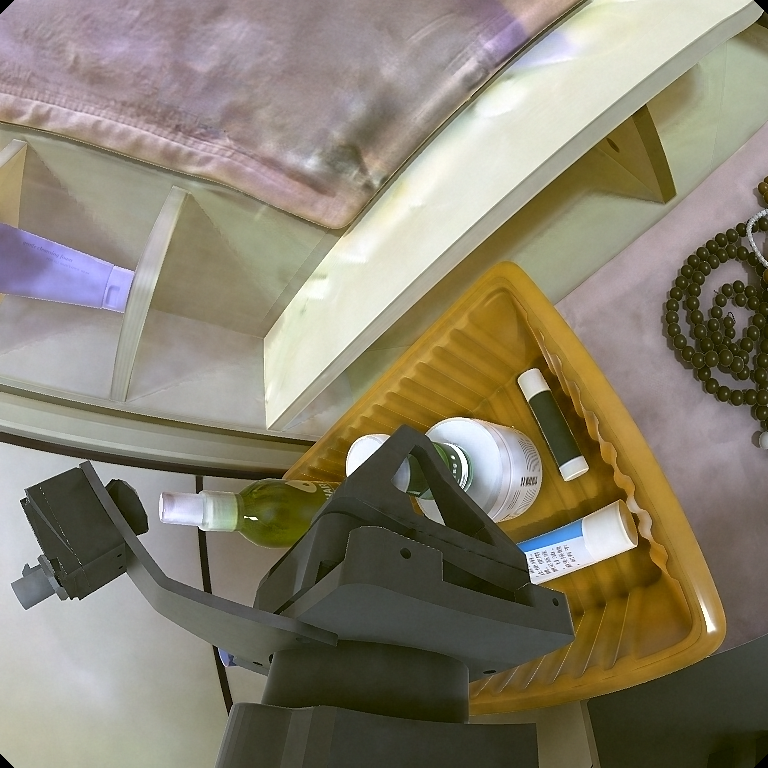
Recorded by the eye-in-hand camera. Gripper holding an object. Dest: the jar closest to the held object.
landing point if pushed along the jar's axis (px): (412,471)
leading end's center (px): (383,469)

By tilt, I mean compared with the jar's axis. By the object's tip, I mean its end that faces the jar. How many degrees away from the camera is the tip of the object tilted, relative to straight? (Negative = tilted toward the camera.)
3°

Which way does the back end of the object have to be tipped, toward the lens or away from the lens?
Away from the lens
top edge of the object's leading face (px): (382,433)

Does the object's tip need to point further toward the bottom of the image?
Yes
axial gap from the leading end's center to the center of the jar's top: 18.1 mm
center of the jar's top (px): (414,470)

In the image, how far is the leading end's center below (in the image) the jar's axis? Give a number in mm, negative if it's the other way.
0.4
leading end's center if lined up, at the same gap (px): (386,468)

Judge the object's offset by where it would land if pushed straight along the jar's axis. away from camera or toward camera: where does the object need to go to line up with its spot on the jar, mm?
toward camera, 1.6 mm

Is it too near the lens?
No
